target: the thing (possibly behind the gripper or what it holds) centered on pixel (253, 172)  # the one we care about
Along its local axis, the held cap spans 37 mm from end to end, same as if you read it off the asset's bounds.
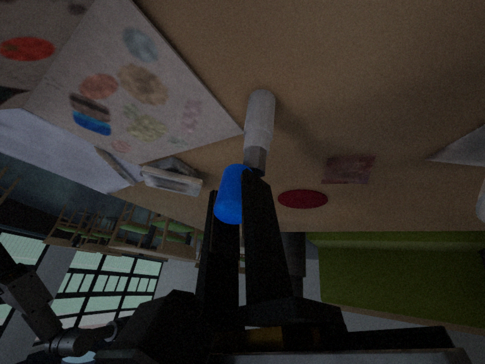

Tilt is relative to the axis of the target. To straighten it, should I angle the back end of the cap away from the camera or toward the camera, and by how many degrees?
Away from the camera, 21 degrees
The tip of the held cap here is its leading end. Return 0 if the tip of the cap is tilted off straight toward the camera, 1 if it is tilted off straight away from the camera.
1
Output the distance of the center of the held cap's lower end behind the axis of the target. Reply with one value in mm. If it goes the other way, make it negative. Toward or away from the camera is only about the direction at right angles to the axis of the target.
-0.5
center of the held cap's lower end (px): (238, 175)
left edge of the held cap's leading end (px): (223, 173)
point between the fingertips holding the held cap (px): (239, 190)
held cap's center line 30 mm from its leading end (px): (233, 205)
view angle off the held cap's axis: 41 deg
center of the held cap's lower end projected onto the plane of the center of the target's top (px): (239, 170)
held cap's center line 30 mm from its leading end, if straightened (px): (232, 213)
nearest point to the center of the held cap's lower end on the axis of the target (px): (253, 178)
